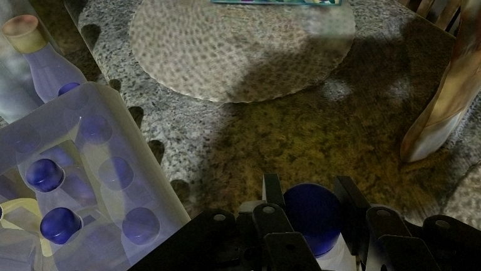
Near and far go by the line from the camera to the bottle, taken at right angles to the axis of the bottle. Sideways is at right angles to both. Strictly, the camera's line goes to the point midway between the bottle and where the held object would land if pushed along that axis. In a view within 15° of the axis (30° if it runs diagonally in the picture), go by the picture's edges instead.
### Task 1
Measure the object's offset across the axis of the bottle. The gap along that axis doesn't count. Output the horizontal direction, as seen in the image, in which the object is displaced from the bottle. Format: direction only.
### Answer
left
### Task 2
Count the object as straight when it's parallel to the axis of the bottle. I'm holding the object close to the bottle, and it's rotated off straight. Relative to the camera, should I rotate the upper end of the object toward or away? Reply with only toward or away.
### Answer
toward
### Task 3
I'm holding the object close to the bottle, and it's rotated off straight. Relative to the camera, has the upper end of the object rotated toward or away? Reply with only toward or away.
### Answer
away
